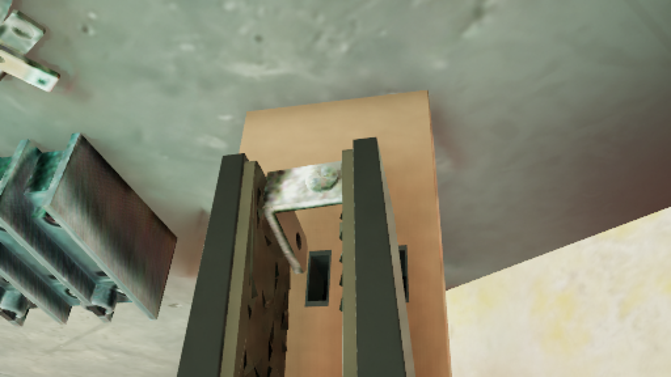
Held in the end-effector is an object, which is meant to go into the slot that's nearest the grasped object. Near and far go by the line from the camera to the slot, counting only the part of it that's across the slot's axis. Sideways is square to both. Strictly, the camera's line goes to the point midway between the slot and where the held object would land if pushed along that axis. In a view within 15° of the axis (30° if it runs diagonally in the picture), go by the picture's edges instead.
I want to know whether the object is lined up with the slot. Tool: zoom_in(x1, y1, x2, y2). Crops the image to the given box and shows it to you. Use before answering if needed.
zoom_in(200, 140, 420, 360)
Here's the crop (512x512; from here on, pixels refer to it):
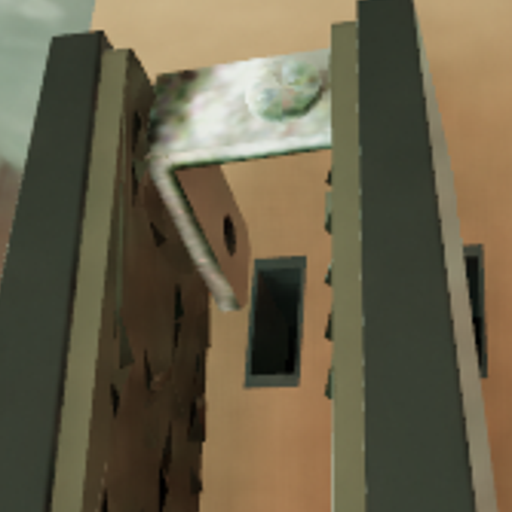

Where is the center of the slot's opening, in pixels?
(276,320)

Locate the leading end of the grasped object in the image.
(238,277)

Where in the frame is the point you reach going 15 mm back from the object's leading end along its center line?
(188,171)

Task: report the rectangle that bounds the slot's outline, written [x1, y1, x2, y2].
[249, 267, 301, 375]

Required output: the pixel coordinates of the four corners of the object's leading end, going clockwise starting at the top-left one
(231,239), (251,236), (245,319), (224,321)

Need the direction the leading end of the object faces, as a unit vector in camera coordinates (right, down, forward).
[0.23, 0.67, 0.71]

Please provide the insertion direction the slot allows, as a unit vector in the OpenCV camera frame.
[0.21, 0.57, 0.80]

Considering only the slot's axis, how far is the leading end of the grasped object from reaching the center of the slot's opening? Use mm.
15 mm

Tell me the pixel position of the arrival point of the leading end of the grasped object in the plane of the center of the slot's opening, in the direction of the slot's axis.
(278,348)

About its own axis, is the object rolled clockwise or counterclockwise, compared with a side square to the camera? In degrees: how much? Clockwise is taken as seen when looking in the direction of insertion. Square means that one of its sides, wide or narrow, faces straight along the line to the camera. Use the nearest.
Clockwise, 24°

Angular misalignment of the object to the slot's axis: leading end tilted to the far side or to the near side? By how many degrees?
Near side, 7°

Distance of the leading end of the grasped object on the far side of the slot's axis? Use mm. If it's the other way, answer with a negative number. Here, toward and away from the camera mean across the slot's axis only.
-3

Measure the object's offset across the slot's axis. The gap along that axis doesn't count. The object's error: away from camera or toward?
Toward the camera.
